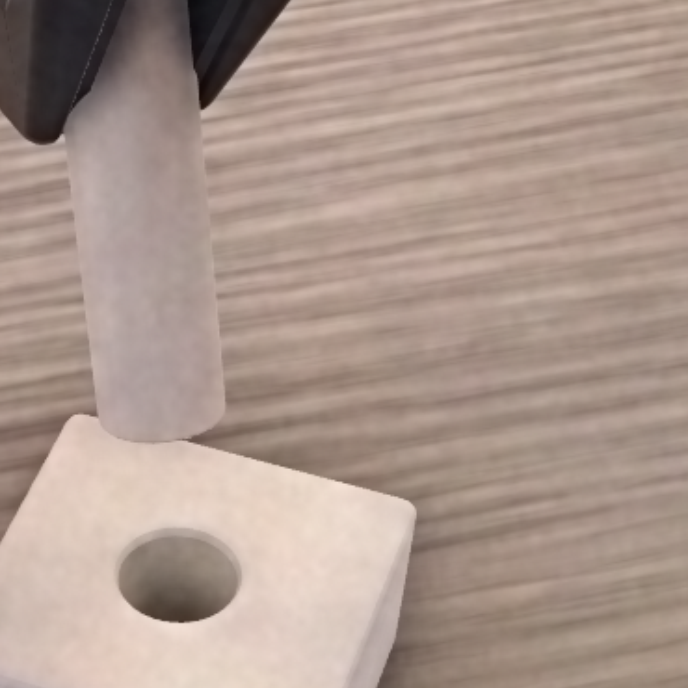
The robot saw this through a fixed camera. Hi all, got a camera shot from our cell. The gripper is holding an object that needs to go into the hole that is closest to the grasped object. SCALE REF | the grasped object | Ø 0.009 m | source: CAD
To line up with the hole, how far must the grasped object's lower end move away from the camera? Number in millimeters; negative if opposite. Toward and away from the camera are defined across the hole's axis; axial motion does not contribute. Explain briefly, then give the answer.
Bottom at [162, 417], hole at [178, 571]
Gap along the axis ≈ 17.2 mm
Pushed straight in, it lands at [157, 579]
Its miss has a component of 9.2 px toward the camera
Scale that way ≈ 9.66 px/mm
Offset = 9.2 / 9.66 = 1.0 mm
So: 1.0
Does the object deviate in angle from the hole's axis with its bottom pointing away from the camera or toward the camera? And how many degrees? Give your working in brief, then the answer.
If it were straight, the object would be seen about 47° from end-on
It's seen about 65° from end-on
Its top leans 65 - 47 = 18° away from the camera, so its bottom points toward the camera
So: toward, 18°
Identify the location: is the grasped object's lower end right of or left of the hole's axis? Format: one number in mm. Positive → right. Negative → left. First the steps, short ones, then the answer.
Bottom at [162, 417], hole at [178, 571]
Gap along the axis ≈ 17.2 mm
Pushed straight in, it lands at [157, 579]
Its miss has a component of 20.5 px left
Scale that way ≈ 12.96 px/mm
Offset = 20.5 / 12.96 = 1.6 mm
So: -1.6
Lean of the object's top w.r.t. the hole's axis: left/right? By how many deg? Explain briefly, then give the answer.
Bottom at [162, 417]
20 mm back along its center line: [134, 143]
If it were straight, that would be at [169, 185]
The difference has a component of 38.5 px left
At about 15.53 px/mm, that's 38.5 / 15.53 = 2.5 mm
Its top leans asin(2.5 / 20) = 7° that way, so its bottom points right
So: left, 7°
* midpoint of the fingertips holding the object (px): [100, 99]
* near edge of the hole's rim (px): [176, 618]
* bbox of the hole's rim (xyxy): [117, 527, 239, 618]
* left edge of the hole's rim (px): [116, 568]
